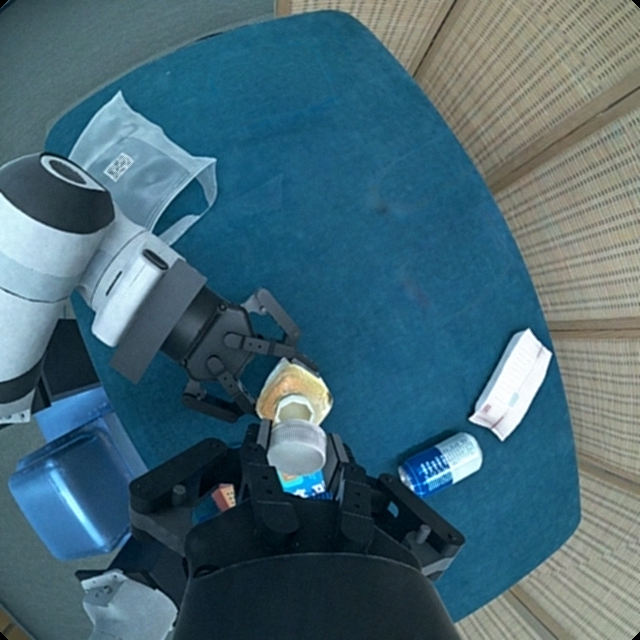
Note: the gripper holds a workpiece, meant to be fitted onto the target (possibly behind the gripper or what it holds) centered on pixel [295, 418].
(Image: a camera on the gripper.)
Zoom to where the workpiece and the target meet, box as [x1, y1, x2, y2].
[230, 370, 360, 500]
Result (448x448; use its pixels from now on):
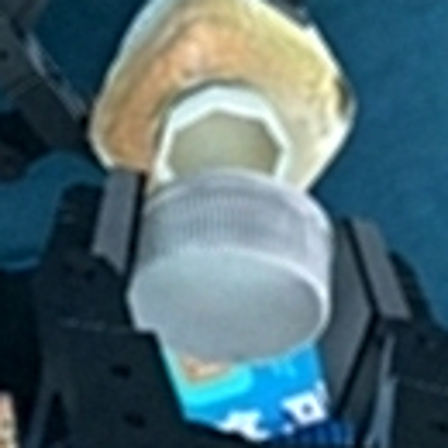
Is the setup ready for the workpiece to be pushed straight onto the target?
Not yet. Tilt the workpiece's rear end 7° right and 28° closer to the camera, pivoting on its leading end. Then guide it straight on.
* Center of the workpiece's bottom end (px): (231, 237)
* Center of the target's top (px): (225, 168)
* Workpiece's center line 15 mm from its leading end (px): (226, 300)
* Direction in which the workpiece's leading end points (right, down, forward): [0.01, -0.45, 0.89]
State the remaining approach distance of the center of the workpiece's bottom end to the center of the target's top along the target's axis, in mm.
Hard to tell from this far: about 30 to 55 mm. A closer look would settle it.
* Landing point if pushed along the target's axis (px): (225, 169)
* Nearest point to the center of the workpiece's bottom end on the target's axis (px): (231, 236)
